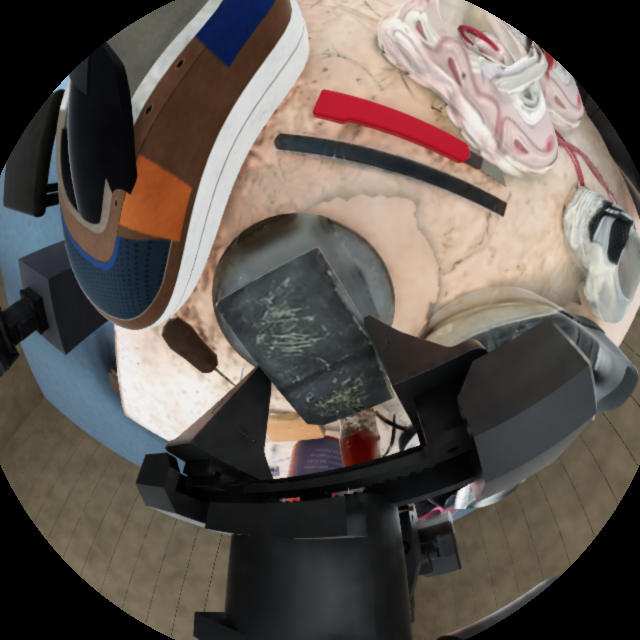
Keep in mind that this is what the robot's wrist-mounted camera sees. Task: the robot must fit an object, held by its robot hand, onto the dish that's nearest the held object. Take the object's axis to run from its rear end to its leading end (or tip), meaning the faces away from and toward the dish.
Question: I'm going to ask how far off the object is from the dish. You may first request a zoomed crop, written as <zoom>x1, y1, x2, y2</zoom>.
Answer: <zoom>110, 120, 470, 480</zoom>
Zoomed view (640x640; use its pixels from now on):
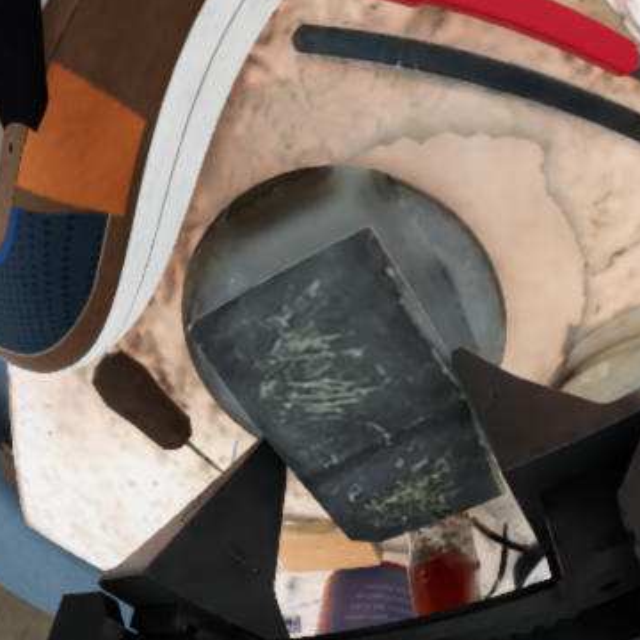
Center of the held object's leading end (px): (363, 403)
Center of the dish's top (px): (337, 342)
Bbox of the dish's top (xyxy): [183, 169, 503, 467]
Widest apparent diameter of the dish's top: 325 px
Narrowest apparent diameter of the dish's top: 294 px
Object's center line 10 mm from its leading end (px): (360, 418)
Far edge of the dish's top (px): (317, 465)
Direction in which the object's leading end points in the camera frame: [0.08, -0.41, 0.91]
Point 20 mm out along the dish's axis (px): (330, 366)
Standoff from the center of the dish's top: 31 mm
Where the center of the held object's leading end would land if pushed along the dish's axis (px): (368, 360)

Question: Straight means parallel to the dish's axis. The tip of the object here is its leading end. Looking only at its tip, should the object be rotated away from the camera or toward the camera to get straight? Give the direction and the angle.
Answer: Toward the camera, 3.1°

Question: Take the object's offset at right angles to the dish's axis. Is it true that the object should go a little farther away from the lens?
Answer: No

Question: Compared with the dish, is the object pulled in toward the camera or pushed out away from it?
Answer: Pushed out
